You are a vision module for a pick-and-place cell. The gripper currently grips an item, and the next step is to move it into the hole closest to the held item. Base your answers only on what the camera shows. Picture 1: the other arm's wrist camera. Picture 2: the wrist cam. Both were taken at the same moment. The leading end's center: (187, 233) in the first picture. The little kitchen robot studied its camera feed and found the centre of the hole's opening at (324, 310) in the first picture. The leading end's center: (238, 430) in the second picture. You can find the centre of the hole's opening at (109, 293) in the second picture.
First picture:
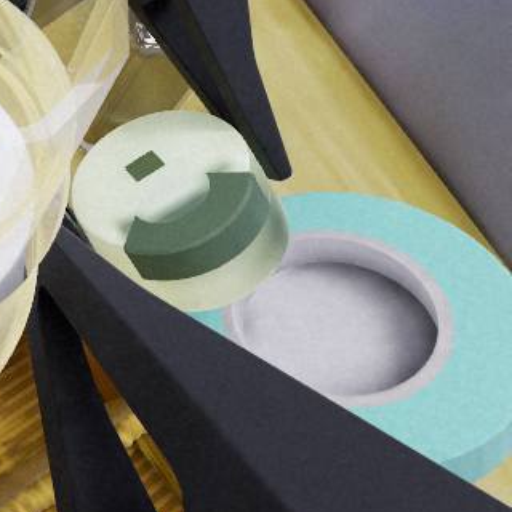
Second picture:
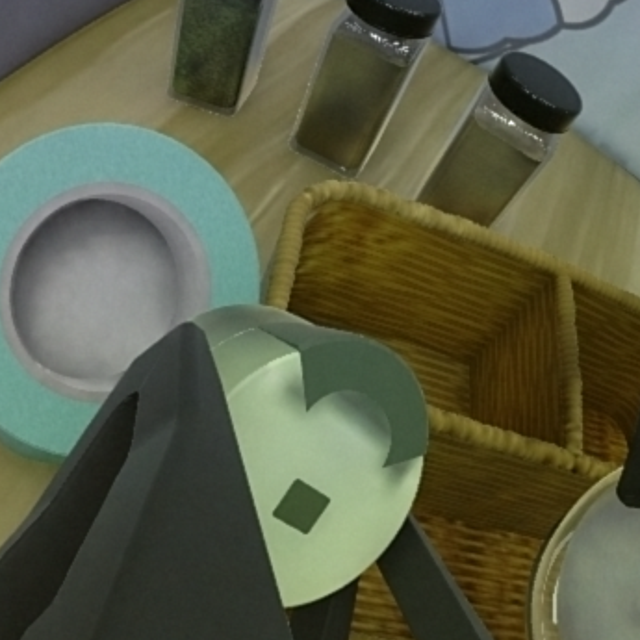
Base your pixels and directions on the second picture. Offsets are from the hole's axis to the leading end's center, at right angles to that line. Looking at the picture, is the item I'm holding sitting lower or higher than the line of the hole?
lower
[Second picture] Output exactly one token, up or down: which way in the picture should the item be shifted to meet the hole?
up
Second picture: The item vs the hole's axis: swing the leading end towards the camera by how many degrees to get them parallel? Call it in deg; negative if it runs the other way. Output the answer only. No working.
1.1
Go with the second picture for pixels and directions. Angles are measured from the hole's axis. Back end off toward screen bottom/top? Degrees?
Toward screen bottom, 3.4°
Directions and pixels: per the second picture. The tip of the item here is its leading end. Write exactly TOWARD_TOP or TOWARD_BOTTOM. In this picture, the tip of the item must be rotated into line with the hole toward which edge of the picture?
TOWARD_BOTTOM
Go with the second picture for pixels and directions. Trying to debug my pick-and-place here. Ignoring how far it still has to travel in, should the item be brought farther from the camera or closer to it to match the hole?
Closer
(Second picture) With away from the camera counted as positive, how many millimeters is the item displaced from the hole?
19.3 mm
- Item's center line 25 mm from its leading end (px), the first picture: (156, 182)
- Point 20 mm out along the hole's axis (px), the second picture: (132, 299)
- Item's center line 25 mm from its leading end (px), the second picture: (302, 478)
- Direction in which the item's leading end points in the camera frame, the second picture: [-0.45, -0.33, 0.83]
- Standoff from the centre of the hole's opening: 55.6 mm
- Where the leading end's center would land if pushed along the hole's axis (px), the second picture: (146, 375)
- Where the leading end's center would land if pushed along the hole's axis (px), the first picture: (235, 312)
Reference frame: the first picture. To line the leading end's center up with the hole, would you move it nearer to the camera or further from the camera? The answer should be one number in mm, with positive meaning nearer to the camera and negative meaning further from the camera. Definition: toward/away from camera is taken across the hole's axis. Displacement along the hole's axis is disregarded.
6.7
